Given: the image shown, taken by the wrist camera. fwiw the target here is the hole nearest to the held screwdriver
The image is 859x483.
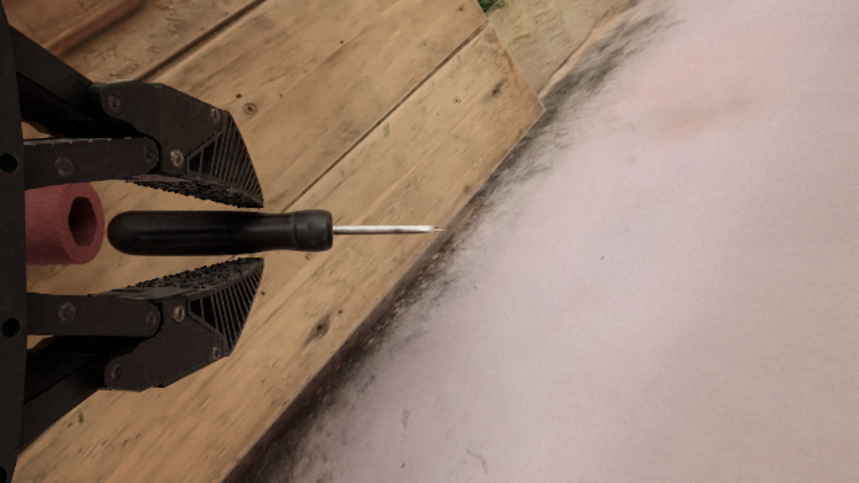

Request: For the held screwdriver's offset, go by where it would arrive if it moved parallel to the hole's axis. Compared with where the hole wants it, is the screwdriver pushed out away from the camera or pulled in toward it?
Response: Pulled in
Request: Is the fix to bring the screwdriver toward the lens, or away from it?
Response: Away from the lens, 8.4 mm.
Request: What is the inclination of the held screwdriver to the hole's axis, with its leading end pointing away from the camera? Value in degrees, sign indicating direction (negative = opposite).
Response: -1
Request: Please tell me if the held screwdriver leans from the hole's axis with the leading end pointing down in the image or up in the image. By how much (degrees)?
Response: 1 degree up
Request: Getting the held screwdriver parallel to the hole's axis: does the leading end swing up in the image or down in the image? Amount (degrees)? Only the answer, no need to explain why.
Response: 1 degree down
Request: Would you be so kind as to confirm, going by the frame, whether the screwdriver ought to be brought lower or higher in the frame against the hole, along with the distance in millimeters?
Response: Higher, 4.7 mm
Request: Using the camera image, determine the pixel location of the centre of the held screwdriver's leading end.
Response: (109, 232)
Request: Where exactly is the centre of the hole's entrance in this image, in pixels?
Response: (83, 221)
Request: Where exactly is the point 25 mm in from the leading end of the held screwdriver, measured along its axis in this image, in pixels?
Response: (175, 232)
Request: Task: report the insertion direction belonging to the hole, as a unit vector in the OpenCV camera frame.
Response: [-0.98, 0.02, -0.19]
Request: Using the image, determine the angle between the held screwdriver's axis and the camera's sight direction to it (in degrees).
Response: 67
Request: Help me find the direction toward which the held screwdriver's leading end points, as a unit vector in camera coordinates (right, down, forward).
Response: [-0.98, 0.01, -0.20]
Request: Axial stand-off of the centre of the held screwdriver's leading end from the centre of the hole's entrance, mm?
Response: 13.5 mm
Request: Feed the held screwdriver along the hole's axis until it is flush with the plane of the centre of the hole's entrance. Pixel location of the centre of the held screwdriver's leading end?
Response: (72, 233)
